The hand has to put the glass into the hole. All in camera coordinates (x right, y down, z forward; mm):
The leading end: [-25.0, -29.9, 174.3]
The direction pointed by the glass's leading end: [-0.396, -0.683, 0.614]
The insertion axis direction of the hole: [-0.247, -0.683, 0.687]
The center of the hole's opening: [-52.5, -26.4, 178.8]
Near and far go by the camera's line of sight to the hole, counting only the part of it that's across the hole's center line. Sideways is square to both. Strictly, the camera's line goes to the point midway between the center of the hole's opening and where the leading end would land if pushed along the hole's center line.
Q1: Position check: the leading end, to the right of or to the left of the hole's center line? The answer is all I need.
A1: Right

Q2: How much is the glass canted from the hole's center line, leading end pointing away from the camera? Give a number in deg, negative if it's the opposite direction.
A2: -3

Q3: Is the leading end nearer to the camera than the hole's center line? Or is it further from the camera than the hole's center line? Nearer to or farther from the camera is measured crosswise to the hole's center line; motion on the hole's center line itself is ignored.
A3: Nearer

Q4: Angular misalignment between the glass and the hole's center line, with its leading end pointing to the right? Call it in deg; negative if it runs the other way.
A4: -9
